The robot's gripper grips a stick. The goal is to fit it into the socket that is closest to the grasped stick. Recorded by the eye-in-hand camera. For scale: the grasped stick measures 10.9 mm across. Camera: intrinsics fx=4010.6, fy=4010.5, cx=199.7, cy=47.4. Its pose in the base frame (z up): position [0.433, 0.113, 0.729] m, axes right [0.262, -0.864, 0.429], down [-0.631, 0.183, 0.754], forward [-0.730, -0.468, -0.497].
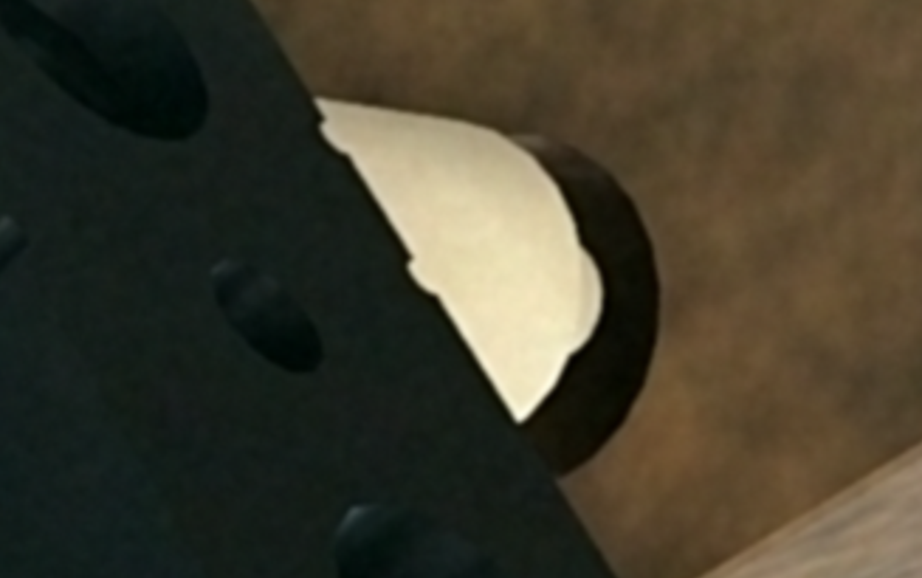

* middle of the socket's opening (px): (507, 313)
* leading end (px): (556, 298)
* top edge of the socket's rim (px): (540, 136)
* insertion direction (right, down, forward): [0.62, 0.16, 0.77]
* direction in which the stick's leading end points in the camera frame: [0.62, 0.11, 0.78]
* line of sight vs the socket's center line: 35°
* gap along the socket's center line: 1.4 mm
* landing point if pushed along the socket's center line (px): (578, 302)
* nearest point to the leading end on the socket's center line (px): (485, 308)
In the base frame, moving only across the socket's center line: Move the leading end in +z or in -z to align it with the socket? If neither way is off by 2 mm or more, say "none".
none
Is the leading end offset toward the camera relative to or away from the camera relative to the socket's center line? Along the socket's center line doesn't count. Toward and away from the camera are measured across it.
toward
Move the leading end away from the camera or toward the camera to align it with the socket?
away
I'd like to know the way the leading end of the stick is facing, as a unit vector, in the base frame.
[-0.47, -0.88, -0.04]
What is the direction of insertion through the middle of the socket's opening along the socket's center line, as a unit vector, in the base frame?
[-0.50, -0.87, 0.00]
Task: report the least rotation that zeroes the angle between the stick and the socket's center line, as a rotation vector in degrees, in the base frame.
[-2, 1, -2]
